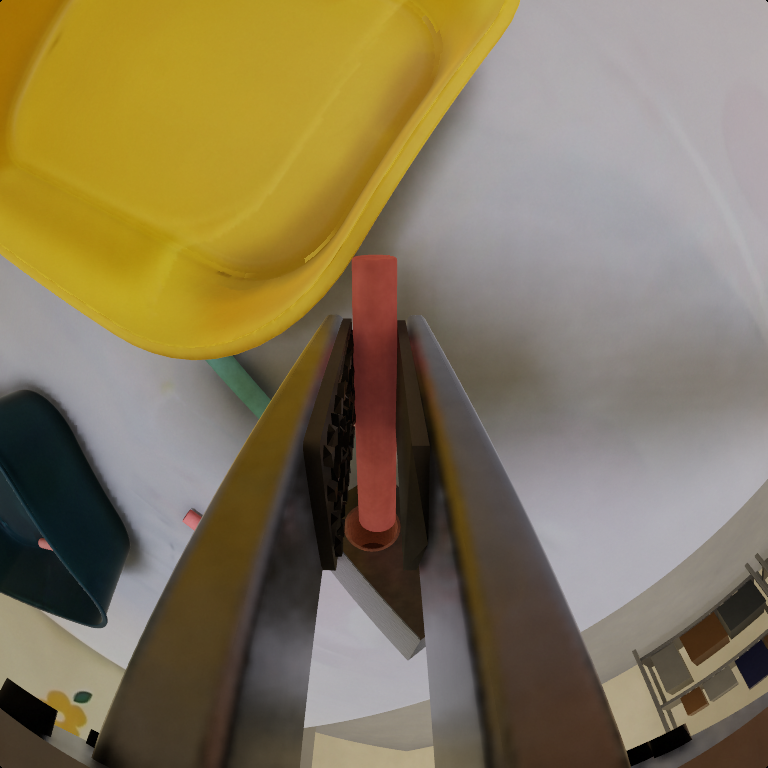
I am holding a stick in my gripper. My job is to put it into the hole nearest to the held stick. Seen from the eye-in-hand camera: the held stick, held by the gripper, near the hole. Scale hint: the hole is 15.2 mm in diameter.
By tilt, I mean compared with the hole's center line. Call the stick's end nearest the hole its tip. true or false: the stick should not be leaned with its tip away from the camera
false
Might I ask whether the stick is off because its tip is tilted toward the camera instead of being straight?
Yes
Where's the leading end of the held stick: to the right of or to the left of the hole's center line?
Right
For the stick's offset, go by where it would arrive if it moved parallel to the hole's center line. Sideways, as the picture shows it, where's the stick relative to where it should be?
Too far right
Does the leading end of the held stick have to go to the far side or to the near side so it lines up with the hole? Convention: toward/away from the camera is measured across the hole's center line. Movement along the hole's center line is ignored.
Near side
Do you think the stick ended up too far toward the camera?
No
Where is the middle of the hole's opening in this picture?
[372, 526]
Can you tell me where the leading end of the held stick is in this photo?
[377, 519]
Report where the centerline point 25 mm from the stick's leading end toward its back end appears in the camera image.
[376, 452]
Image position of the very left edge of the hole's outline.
[346, 526]
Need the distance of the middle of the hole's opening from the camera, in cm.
11.4 cm
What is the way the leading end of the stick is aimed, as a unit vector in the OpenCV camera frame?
[0.00, 0.90, 0.44]
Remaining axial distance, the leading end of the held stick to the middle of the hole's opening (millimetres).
2.9 mm
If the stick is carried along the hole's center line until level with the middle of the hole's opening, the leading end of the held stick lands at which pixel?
[377, 523]
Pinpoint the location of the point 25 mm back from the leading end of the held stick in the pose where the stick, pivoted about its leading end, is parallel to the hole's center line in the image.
[377, 469]
